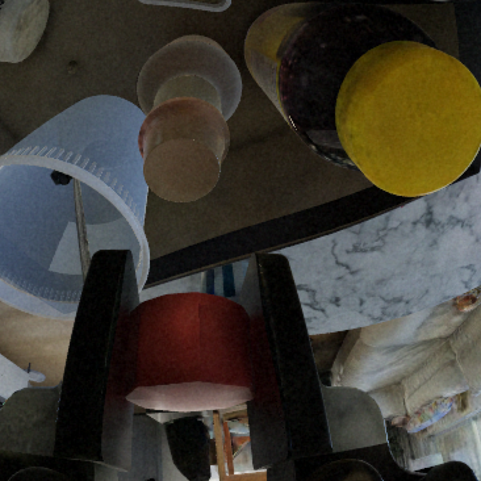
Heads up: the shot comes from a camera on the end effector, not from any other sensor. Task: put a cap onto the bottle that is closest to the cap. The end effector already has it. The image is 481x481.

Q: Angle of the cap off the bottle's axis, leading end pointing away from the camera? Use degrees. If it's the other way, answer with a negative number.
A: -5
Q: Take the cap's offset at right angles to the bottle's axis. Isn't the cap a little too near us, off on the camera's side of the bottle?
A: No
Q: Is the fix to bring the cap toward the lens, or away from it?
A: Toward the lens, 14.6 mm.
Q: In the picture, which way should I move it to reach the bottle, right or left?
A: left
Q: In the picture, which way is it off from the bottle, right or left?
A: right
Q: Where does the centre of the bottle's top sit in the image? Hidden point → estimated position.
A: (181, 172)
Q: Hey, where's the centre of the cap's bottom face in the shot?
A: (188, 326)
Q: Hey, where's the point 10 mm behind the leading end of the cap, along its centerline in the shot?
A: (189, 375)
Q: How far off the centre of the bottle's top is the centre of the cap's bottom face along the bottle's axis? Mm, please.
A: 33.2 mm
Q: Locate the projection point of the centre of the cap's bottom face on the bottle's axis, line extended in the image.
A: (174, 277)
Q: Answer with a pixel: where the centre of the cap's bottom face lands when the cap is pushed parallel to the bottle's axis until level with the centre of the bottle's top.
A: (189, 219)
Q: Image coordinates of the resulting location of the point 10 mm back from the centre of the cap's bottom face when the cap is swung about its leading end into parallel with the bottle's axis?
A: (188, 373)
